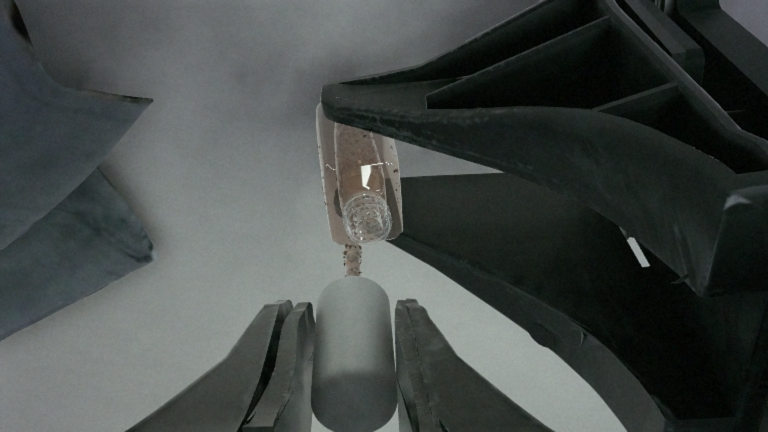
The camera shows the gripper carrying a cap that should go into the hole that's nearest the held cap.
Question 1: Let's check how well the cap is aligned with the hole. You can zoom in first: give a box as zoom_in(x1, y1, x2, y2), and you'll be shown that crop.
zoom_in(260, 120, 470, 330)
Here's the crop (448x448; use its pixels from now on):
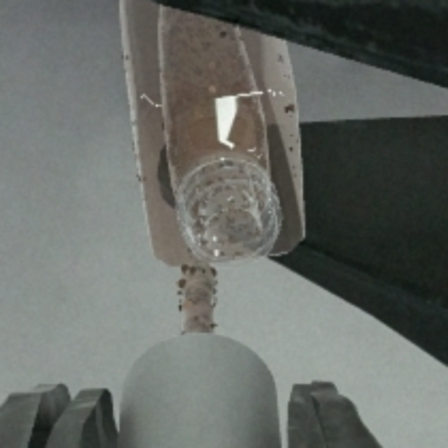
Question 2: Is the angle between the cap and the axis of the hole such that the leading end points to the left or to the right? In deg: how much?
3.0° right
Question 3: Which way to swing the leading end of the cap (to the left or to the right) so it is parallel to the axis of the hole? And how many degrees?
3.0° left
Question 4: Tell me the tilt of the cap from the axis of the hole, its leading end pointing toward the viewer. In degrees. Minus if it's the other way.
-7.7
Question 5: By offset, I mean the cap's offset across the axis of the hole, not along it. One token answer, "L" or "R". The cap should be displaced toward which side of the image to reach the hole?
R
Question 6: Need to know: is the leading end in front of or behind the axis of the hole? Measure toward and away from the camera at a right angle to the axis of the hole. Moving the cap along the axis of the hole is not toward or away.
In front
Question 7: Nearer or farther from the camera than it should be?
nearer
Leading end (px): (197, 272)
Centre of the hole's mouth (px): (232, 233)
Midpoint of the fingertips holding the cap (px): (193, 300)
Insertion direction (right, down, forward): [-0.11, -0.56, 0.82]
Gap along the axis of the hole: 10.7 mm
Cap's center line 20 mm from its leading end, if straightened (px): (212, 393)
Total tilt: 8.2°
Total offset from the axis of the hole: 5.5 mm
